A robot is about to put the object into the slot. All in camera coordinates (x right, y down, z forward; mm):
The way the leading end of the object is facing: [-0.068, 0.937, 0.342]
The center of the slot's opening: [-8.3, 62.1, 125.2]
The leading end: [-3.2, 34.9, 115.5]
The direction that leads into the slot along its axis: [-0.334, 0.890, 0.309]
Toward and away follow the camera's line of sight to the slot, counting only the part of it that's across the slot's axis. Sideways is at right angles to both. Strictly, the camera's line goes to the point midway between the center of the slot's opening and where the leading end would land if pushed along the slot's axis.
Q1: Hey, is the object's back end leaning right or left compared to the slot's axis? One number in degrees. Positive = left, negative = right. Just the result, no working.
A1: 15.0

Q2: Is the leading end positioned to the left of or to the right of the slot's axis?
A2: Left

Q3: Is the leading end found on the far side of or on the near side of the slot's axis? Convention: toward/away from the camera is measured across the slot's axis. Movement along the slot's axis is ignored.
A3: Near side

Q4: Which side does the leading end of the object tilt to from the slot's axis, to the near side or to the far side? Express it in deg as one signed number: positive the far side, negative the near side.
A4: 4.6
